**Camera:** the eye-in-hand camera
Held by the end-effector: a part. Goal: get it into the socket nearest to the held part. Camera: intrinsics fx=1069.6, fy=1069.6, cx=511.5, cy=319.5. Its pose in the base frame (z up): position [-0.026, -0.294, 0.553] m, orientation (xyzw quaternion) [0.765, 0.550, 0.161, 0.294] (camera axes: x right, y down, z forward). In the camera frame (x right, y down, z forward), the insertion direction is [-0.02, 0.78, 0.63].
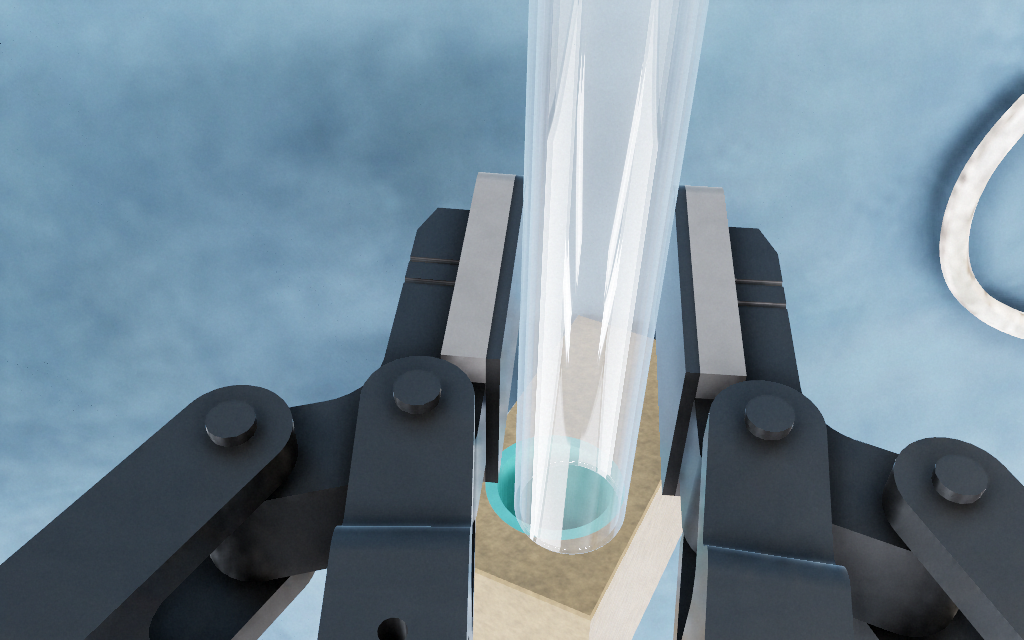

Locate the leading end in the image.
[569, 506]

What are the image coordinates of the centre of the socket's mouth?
[555, 484]

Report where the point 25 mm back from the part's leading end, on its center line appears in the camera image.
[577, 419]

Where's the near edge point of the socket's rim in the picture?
[551, 530]

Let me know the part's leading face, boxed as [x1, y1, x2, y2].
[514, 461, 625, 555]

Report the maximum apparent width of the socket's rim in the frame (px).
115

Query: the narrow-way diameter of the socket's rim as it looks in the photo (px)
86

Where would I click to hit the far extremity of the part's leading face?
[572, 461]

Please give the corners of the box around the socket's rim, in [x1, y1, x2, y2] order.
[497, 443, 612, 530]

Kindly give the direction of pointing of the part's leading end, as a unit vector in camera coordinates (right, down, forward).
[-0.01, 0.69, 0.72]

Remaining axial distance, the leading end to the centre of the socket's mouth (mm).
1.6 mm

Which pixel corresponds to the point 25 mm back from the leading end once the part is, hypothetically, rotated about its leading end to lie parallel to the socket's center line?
[577, 404]

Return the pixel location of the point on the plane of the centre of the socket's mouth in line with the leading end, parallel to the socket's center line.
[569, 512]

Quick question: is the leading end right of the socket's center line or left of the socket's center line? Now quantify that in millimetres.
2.9 mm right

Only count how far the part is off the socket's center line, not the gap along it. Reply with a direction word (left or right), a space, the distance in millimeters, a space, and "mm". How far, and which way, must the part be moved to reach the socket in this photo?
left 2.9 mm

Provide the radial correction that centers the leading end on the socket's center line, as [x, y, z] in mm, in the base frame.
[-1.0, -2.6, -6.4]

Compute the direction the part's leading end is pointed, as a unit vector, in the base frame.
[0.92, -0.36, -0.13]

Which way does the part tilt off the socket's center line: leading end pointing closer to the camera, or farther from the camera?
Farther

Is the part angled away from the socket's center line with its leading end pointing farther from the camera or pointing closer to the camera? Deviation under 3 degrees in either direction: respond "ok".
Farther

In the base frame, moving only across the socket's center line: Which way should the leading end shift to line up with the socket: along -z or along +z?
-z

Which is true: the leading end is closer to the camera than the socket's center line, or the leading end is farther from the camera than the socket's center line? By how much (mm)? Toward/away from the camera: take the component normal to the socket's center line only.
6.4 mm closer

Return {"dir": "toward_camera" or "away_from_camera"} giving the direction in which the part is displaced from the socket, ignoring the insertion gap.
{"dir": "toward_camera"}

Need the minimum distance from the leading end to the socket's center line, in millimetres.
7.0

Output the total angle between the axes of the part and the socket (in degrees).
7
